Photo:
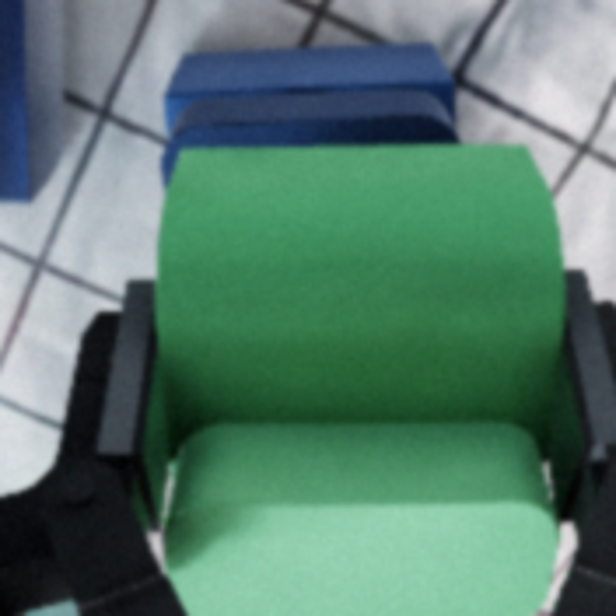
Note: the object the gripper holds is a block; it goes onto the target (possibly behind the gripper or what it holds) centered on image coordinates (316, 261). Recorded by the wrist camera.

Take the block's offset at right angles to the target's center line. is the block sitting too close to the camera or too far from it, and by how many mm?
too far from the camera, 1 mm
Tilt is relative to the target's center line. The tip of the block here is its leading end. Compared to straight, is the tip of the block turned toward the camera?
Yes
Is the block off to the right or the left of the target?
It's off to the right.
